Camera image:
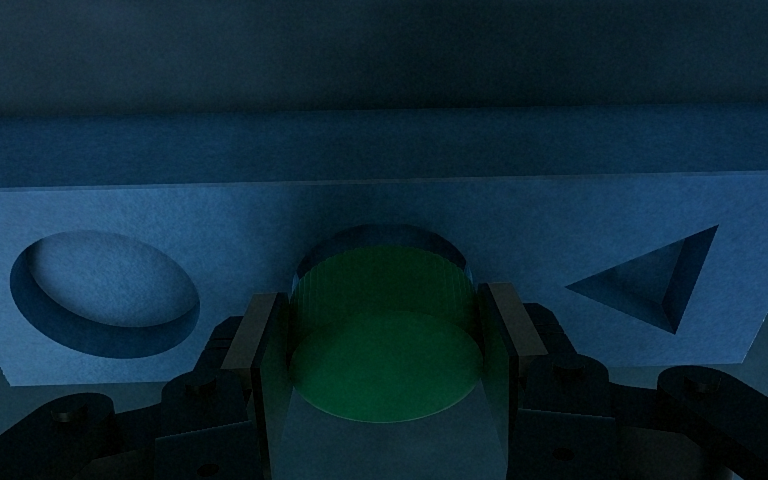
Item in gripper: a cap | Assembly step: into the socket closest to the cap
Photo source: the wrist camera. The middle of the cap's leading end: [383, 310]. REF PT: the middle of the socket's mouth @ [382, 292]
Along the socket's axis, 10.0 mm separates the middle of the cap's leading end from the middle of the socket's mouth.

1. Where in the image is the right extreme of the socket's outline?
[472, 287]

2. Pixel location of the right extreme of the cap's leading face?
[477, 305]

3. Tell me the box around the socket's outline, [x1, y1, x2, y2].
[292, 222, 472, 350]

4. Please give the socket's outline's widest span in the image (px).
180 px

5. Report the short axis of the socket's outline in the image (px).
128 px

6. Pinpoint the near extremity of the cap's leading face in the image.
[380, 244]

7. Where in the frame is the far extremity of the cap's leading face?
[386, 364]

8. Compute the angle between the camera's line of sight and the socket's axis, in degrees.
45 deg

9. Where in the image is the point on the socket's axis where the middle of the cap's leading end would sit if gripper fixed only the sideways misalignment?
[384, 323]

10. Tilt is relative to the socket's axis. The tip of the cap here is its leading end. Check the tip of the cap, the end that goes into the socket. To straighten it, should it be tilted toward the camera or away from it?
Away from it

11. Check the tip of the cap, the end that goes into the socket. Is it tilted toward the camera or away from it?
Toward the camera

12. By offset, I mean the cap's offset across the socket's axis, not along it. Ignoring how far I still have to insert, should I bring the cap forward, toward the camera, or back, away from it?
I should bring it back.

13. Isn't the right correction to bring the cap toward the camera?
No
